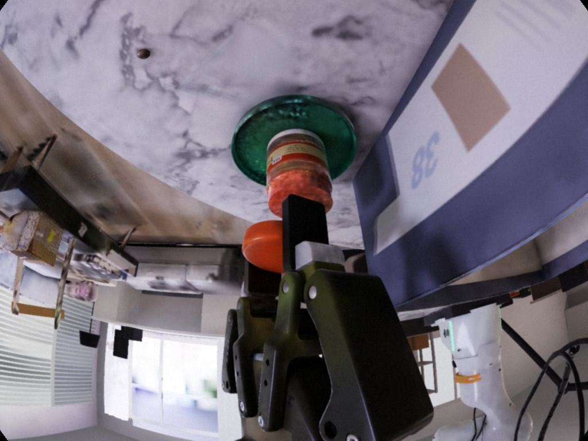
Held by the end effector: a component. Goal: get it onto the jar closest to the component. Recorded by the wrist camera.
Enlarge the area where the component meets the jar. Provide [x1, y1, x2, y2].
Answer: [180, 150, 380, 350]
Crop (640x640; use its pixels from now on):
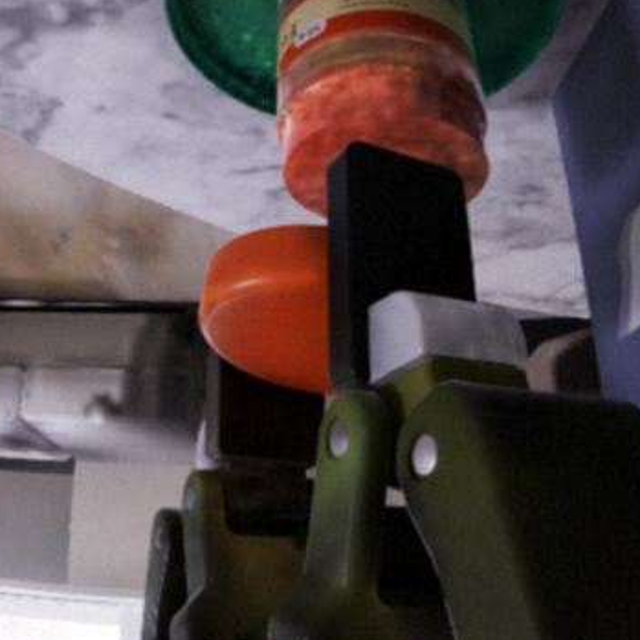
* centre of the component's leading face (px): (331, 295)
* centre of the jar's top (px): (387, 177)
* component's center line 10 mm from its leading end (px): (324, 347)
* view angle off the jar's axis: 57°
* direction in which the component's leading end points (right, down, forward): [0.10, -0.82, 0.56]
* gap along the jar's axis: 0.0258 m
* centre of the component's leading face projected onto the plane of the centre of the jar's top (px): (329, 169)
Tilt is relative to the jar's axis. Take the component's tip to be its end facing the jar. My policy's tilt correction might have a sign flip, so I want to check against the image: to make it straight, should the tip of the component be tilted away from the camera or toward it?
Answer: The tip should be tilted toward the camera.
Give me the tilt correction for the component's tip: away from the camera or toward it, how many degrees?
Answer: Toward the camera, 5°
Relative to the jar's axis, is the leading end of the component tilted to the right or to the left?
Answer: right
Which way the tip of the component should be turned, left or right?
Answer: It should be turned to the left.
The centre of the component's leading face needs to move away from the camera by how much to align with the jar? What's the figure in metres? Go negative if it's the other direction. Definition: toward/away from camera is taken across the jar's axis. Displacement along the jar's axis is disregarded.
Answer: 0.0034
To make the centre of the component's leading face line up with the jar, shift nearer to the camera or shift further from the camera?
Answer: further
